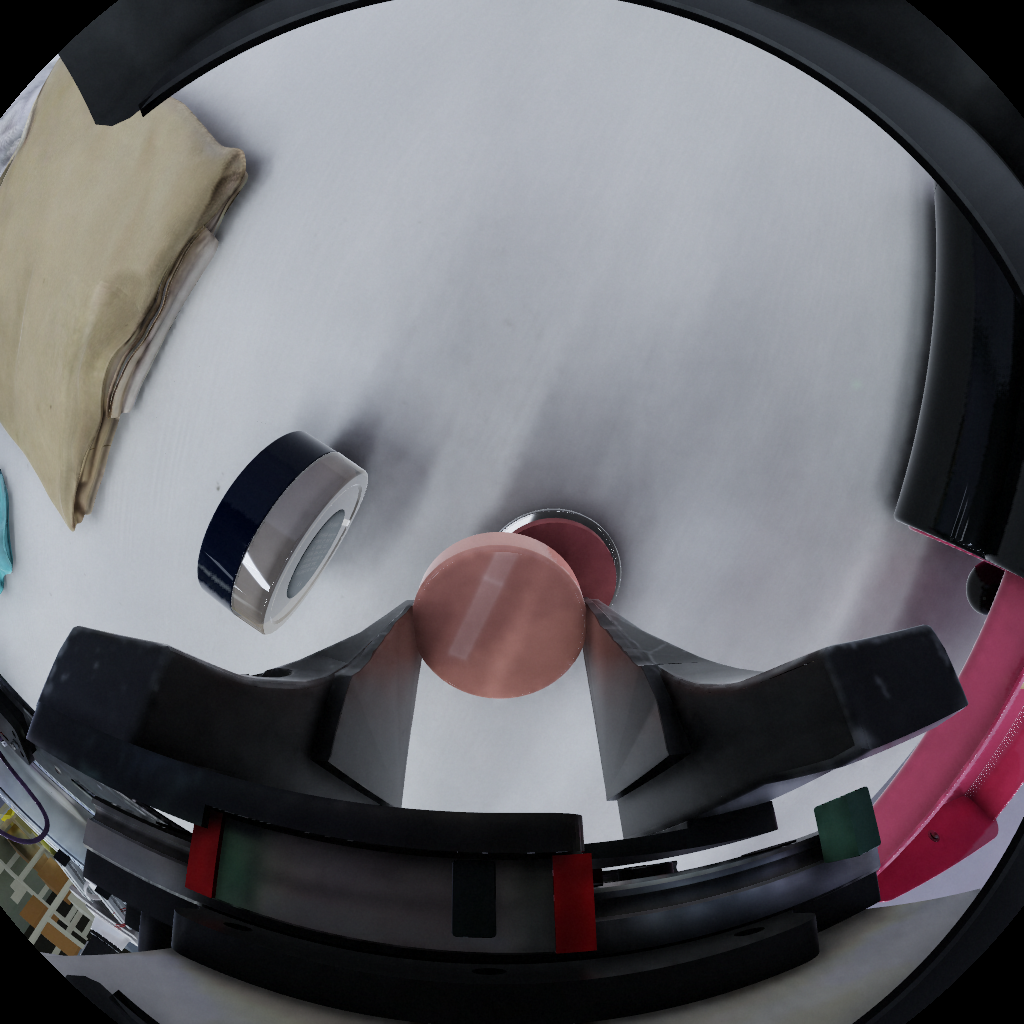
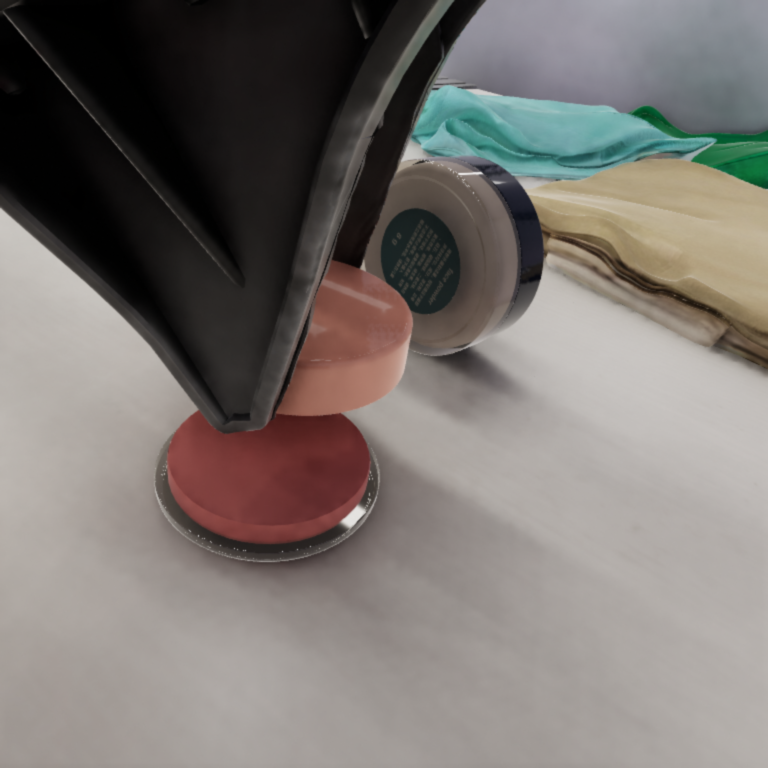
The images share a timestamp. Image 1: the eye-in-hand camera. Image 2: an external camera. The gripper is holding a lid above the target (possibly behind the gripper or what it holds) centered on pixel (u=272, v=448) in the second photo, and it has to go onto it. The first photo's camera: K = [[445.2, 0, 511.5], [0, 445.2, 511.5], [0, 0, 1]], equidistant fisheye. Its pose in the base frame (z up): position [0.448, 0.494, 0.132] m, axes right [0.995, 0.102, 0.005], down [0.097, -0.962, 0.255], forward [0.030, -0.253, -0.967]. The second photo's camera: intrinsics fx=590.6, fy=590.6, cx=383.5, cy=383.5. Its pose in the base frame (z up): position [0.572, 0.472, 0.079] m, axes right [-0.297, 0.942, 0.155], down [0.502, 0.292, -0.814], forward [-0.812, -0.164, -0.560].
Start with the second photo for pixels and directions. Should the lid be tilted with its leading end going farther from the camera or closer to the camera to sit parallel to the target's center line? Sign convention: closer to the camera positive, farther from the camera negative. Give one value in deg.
1
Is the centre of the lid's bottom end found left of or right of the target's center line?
right
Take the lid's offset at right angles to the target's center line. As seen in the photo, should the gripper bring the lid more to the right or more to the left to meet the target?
It should bring it more to the left.
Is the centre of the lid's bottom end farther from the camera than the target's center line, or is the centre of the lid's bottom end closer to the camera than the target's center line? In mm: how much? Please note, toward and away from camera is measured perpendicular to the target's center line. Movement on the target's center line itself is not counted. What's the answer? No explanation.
farther, 19 mm
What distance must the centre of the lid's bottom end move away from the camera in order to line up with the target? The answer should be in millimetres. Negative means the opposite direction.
-19
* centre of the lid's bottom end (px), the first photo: (499, 611)
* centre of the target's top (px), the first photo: (553, 584)
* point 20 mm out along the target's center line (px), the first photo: (558, 609)
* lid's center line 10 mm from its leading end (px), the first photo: (499, 625)
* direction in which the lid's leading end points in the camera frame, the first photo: [-0.01, -0.25, 0.97]
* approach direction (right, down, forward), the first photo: [0.00, -0.25, 0.97]
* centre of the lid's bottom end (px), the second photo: (297, 347)
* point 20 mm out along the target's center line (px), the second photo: (276, 381)
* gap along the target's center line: 18 mm
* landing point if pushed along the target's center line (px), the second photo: (292, 402)
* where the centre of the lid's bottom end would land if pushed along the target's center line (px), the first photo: (500, 589)
